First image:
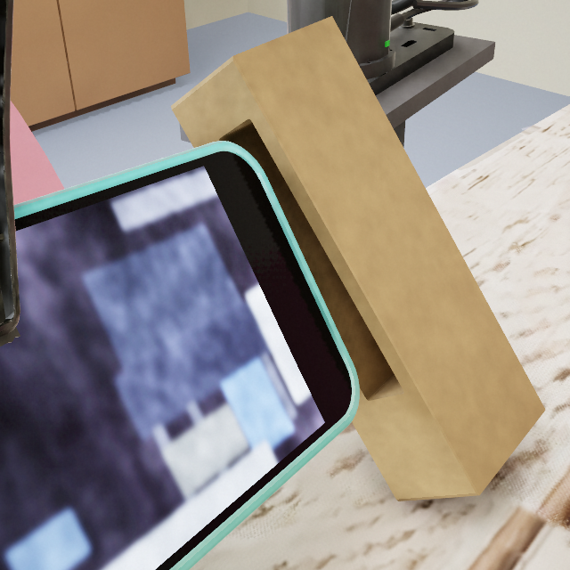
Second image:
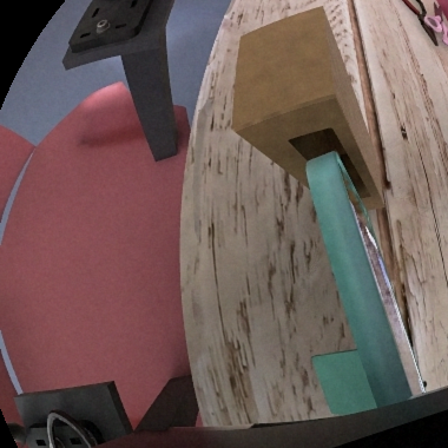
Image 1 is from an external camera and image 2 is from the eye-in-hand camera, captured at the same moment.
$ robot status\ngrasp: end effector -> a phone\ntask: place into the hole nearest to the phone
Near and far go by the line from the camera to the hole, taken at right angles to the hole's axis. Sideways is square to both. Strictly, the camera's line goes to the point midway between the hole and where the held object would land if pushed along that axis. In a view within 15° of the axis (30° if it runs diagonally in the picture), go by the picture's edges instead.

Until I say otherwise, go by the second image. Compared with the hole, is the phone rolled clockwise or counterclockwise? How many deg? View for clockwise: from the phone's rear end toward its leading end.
Clockwise, 2 degrees

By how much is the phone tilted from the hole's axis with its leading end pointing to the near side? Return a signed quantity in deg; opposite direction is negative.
-7

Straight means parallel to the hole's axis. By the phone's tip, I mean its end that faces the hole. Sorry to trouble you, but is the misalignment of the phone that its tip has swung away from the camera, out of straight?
Yes

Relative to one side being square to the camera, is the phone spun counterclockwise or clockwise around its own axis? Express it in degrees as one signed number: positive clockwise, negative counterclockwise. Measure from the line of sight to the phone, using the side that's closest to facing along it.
-6

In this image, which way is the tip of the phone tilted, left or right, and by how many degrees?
Left, 7 degrees

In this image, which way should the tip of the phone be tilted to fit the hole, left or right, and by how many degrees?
Right, 7 degrees
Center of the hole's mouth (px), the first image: [311, 266]
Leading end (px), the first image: [297, 275]
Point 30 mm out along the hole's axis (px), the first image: [237, 319]
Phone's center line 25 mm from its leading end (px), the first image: [240, 308]
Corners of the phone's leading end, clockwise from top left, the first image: [232, 170], [258, 156], [362, 379], [333, 387]
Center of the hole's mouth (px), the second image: [341, 176]
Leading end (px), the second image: [342, 187]
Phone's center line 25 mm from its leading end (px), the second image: [358, 240]
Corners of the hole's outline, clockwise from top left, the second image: [286, 140], [331, 127], [371, 196], [346, 201]
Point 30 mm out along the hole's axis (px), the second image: [351, 242]
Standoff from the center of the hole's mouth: 5.6 mm
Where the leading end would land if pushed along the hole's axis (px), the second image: [340, 176]
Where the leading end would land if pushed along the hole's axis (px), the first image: [310, 265]
